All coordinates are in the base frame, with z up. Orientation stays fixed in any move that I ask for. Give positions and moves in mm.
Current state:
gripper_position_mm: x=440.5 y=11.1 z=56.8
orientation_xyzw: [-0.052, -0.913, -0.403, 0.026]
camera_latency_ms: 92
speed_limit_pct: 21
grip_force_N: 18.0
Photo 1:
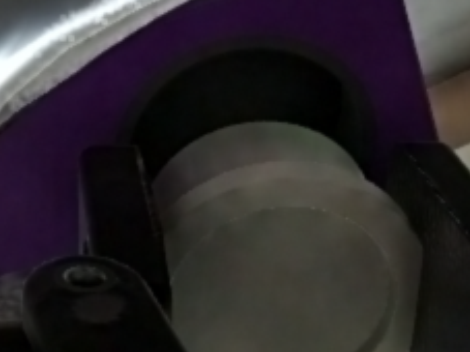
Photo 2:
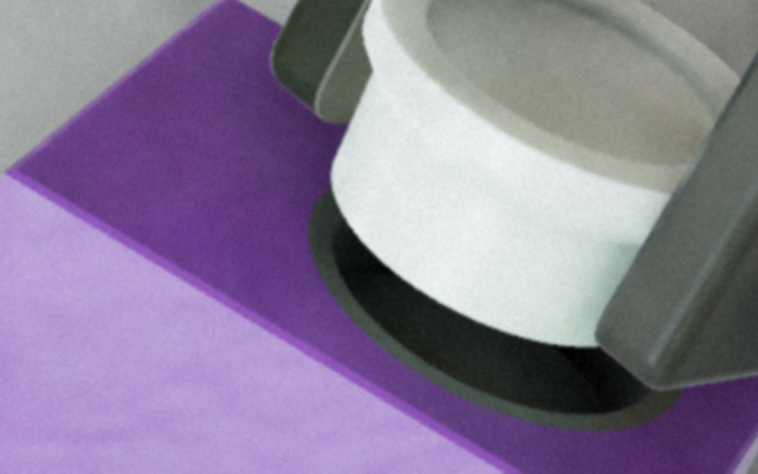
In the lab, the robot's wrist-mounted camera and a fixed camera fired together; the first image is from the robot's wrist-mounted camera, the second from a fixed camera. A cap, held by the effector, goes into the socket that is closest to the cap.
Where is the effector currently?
x=440.5 y=11.1 z=56.8
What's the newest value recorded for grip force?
18.0 N
